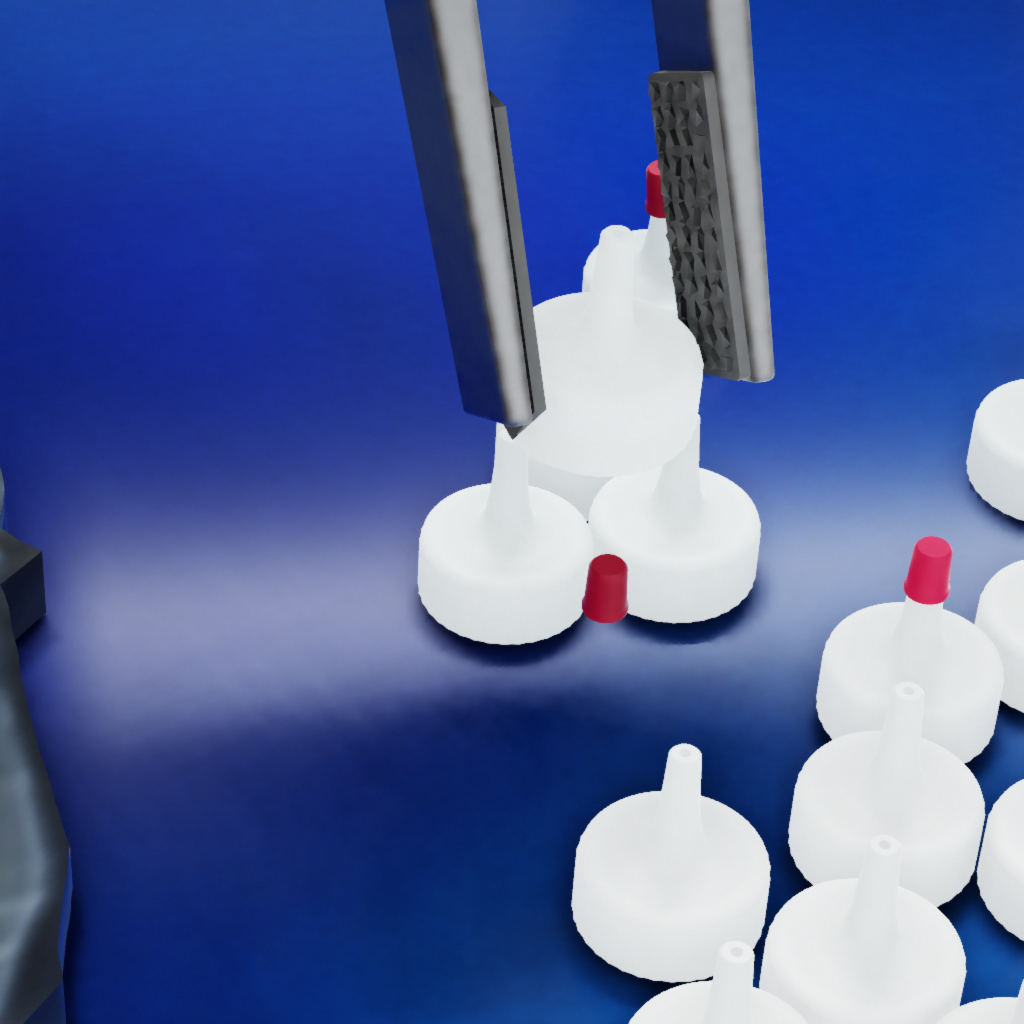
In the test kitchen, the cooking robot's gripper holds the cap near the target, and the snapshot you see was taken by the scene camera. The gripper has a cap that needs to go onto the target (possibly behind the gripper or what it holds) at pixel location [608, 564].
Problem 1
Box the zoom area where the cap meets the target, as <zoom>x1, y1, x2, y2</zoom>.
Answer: <zoom>330, 210, 790, 670</zoom>
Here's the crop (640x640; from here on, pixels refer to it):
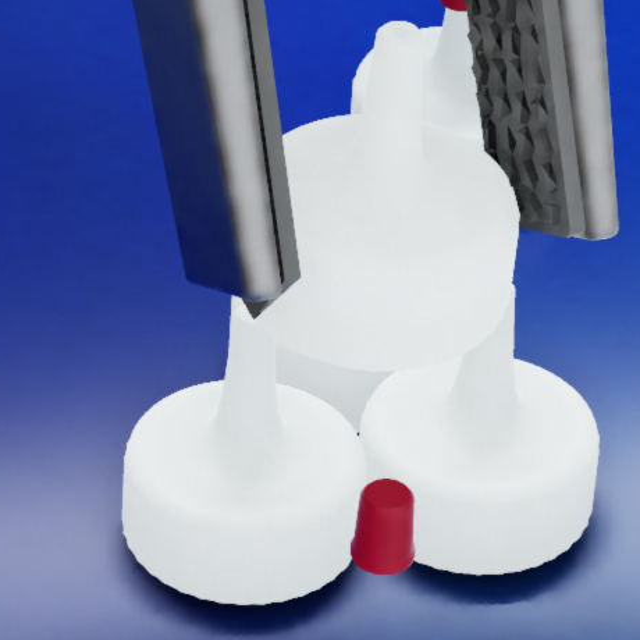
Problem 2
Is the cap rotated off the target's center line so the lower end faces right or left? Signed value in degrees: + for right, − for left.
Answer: -1.5
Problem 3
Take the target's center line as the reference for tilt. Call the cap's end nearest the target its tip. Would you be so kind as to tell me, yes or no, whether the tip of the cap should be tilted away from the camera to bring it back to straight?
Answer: No
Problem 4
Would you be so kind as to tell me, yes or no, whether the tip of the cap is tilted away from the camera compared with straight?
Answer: Yes
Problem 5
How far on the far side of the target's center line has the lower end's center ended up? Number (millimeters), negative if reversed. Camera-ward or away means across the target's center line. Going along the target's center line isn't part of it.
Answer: -0.4
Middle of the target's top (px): (387,493)
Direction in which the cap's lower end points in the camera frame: [-0.07, 0.74, 0.67]
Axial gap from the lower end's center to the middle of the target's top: 33.5 mm
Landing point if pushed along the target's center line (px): (355,493)
